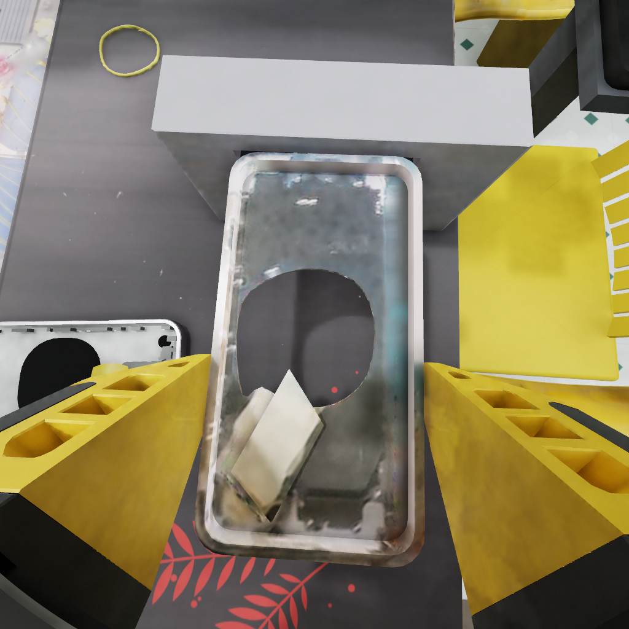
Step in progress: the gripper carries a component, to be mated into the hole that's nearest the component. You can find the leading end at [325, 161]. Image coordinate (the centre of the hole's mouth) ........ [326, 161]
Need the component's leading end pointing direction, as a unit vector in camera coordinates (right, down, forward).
[0.05, -0.99, 0.13]
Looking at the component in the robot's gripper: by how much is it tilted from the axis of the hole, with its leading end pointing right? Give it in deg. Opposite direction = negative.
0
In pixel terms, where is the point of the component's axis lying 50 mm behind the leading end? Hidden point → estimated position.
[320, 272]
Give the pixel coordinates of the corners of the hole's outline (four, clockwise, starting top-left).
[233, 150], [421, 158], [413, 172], [239, 165]
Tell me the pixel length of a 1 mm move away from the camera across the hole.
1.7
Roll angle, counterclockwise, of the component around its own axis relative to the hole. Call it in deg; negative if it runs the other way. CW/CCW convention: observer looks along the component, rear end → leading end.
+1
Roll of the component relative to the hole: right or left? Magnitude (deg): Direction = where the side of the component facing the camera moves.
Left, 1°
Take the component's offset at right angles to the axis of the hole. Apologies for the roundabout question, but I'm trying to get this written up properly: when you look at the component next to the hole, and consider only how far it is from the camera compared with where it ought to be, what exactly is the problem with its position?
It's too close to the camera
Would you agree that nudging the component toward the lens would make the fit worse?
Yes
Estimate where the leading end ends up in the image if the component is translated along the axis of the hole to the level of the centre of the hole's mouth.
[326, 157]
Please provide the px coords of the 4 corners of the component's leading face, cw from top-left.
[245, 151], [408, 156], [401, 170], [250, 165]
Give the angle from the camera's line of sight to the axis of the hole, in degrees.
51°
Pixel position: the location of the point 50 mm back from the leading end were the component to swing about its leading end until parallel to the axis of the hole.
[320, 272]
